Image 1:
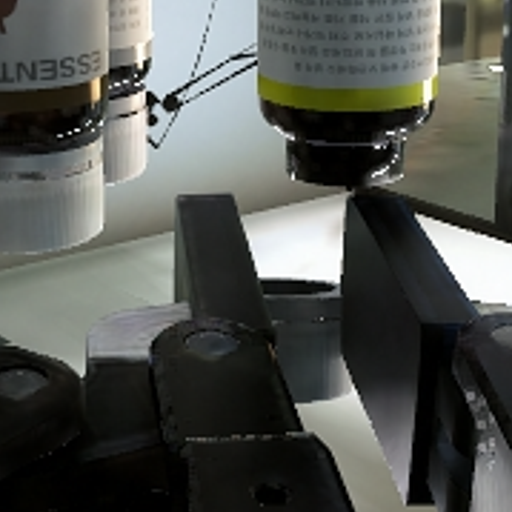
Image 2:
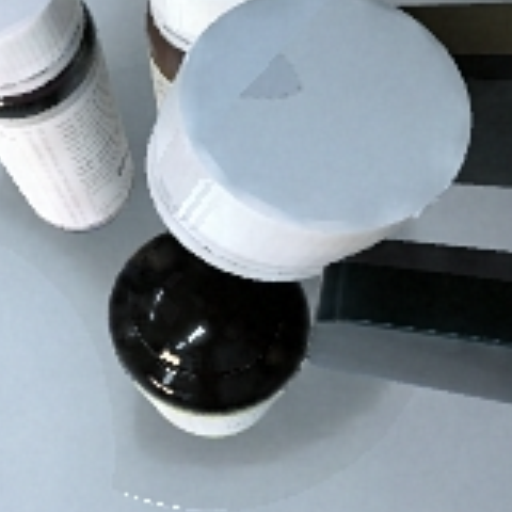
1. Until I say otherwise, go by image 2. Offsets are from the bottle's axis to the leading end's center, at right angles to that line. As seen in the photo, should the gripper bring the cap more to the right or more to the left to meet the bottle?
It should bring it more to the left.
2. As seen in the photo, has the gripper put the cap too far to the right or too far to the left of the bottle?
It has put it too far to the right.
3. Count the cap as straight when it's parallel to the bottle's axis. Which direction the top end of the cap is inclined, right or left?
It is inclined to the right.
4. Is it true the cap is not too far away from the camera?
No
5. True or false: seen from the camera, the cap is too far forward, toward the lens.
False
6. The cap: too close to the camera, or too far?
Too far
